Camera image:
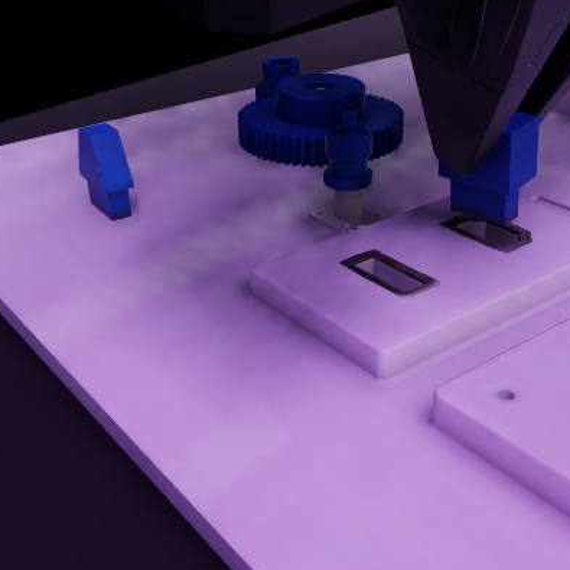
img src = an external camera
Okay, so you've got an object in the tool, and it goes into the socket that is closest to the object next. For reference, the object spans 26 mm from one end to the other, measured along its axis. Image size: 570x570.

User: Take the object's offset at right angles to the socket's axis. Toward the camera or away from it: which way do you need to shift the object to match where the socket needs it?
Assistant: Away

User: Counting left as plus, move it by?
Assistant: -1.6 mm

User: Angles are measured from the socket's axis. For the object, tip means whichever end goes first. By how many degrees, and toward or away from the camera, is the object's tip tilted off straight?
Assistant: 7 degrees, away from the camera.

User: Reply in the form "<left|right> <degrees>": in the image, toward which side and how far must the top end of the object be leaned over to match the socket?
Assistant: right 5

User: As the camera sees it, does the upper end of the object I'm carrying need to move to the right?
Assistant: Yes
